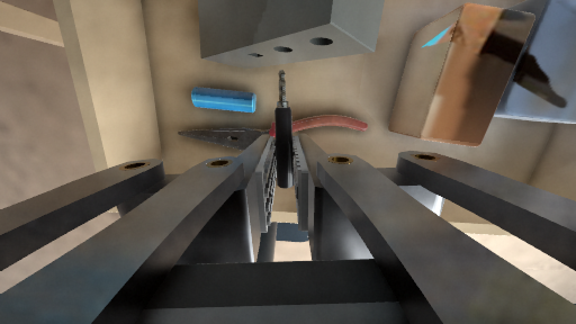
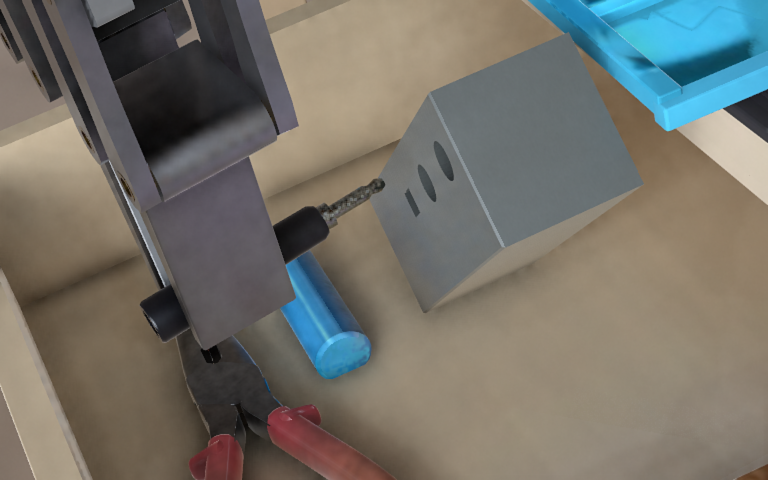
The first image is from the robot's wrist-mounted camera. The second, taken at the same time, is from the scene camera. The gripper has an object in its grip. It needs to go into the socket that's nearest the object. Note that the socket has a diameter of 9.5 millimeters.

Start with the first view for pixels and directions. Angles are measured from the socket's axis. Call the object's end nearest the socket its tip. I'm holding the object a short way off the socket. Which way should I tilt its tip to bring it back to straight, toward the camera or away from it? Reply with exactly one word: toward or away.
away

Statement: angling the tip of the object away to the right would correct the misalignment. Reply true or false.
true

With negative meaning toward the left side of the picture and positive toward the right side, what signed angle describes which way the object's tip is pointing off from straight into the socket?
-6°

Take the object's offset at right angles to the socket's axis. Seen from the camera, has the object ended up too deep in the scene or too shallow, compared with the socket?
Too shallow

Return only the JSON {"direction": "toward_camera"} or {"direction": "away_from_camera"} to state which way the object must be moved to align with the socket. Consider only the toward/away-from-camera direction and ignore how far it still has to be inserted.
{"direction": "away_from_camera"}

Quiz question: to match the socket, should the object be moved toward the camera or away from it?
Away from it
